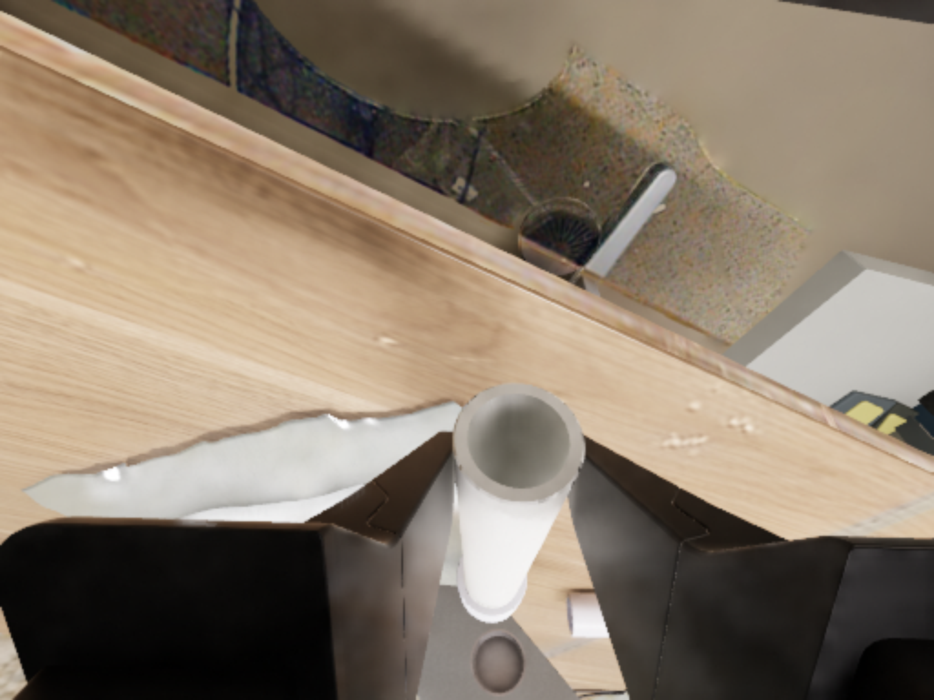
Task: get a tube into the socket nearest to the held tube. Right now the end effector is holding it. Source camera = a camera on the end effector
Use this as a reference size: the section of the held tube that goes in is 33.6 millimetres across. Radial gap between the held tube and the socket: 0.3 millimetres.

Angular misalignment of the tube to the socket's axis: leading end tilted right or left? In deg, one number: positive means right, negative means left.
-5
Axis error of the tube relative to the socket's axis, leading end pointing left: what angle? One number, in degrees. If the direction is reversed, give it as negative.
5
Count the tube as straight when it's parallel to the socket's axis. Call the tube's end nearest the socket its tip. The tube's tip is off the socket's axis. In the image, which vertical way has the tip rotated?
Up
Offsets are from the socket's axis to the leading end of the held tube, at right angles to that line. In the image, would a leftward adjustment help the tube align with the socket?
Yes
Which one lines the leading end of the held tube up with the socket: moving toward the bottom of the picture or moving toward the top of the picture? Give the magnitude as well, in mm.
12.3 mm down
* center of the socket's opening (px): (497, 660)
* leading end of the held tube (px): (490, 585)
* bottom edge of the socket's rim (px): (499, 693)
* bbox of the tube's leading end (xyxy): [459, 551, 522, 622]
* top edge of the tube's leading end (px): (489, 551)
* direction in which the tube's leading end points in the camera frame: [0.02, 0.60, 0.80]
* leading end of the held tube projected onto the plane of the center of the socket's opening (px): (500, 639)
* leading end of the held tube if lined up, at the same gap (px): (487, 611)
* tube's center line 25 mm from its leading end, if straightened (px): (487, 566)
